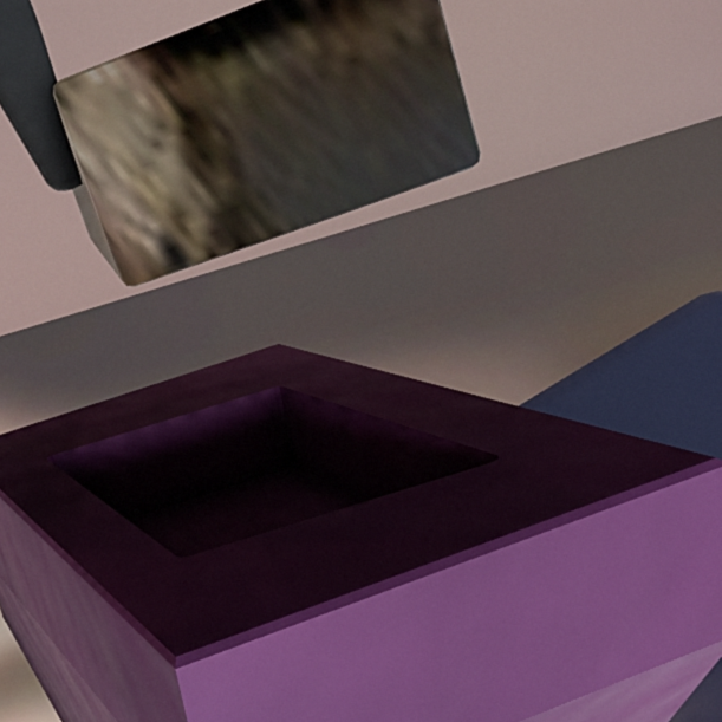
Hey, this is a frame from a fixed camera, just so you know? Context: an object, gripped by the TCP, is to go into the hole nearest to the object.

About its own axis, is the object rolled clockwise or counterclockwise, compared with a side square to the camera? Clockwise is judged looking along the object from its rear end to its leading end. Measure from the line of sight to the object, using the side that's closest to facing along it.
counterclockwise
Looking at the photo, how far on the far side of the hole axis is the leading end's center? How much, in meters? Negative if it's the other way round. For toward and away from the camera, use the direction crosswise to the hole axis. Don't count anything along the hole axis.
-0.0016
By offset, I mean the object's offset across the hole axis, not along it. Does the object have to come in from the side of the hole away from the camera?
No
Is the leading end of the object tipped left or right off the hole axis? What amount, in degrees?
right, 6°
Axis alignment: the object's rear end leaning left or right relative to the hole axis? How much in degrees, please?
left, 6°
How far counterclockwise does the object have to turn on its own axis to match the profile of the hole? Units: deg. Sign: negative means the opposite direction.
+16
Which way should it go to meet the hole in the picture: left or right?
Left
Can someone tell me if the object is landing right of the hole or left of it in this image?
It's landing right of it.
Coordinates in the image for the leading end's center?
(250,214)
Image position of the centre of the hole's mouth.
(240,457)
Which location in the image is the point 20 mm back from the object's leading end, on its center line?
(196,27)
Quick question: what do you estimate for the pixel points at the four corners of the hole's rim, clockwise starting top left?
(45,458), (273,382), (502,457), (191,567)
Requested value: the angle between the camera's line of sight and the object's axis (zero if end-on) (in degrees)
82°
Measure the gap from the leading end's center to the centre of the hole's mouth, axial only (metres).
0.0276 m
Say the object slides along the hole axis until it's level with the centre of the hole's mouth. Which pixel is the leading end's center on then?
(294,452)
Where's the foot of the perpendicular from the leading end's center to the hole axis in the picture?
(194,225)
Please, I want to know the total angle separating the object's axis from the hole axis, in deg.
6°
